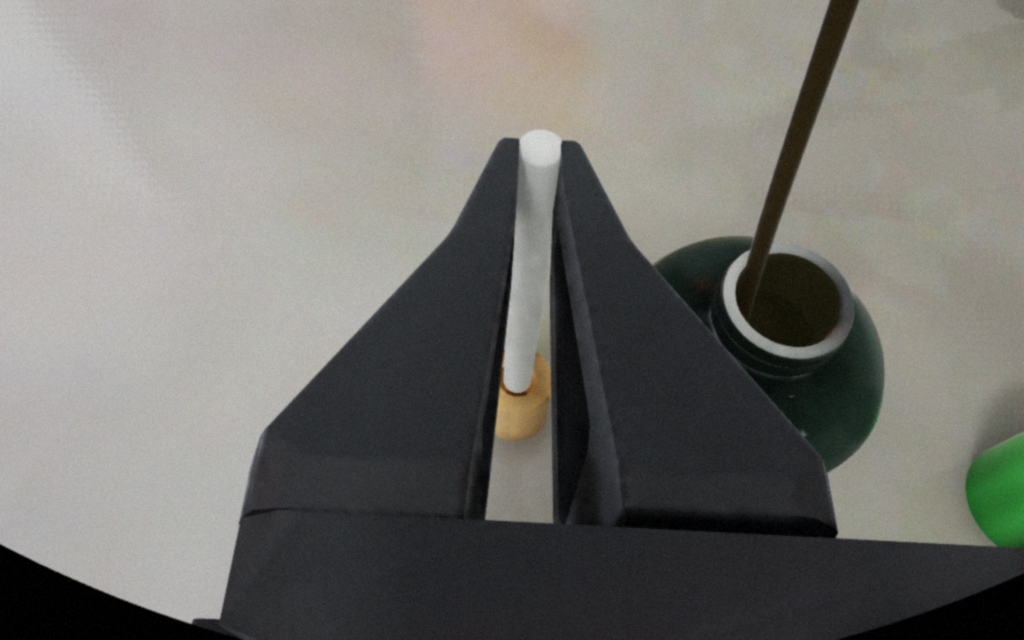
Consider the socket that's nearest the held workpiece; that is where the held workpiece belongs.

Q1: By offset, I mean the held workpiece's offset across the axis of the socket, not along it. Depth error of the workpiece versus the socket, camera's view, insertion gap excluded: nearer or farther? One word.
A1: nearer
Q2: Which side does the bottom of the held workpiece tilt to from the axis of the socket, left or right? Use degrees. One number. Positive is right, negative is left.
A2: -1
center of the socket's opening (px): (517,378)
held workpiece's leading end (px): (517,380)
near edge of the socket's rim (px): (516,396)
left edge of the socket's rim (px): (498,377)
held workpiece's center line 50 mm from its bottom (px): (525,299)
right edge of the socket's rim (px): (536,380)
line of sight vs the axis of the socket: 22 deg
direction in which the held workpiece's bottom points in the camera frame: [-0.03, 0.44, 0.90]
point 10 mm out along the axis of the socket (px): (518,365)
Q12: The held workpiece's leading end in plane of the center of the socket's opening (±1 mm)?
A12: no
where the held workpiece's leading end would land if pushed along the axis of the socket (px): (516,384)
